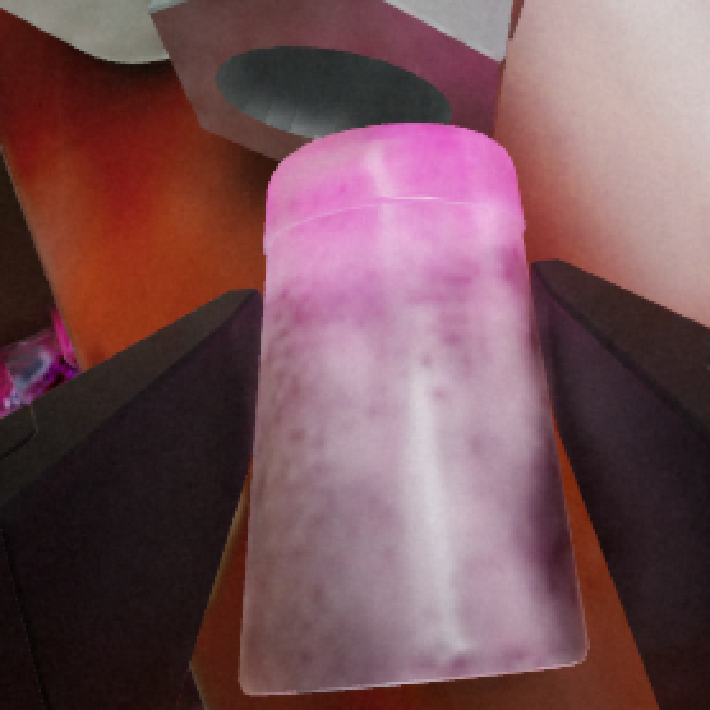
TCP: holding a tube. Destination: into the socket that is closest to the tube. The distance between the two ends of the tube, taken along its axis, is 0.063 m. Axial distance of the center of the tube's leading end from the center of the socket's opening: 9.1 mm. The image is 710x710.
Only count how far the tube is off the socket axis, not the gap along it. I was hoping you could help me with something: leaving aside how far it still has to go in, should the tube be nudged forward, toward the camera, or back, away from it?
back
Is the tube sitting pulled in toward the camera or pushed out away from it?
Pulled in toward the camera, 3 mm.
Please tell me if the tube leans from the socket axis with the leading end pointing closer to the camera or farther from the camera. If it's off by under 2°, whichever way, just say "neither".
Farther
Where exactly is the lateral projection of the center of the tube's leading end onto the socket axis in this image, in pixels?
[316, 145]
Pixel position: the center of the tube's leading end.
[390, 155]
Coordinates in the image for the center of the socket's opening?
[331, 99]
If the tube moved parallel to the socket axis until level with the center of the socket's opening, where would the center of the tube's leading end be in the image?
[402, 109]
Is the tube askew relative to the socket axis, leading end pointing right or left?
Left
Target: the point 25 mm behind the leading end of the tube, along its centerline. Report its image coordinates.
[398, 312]
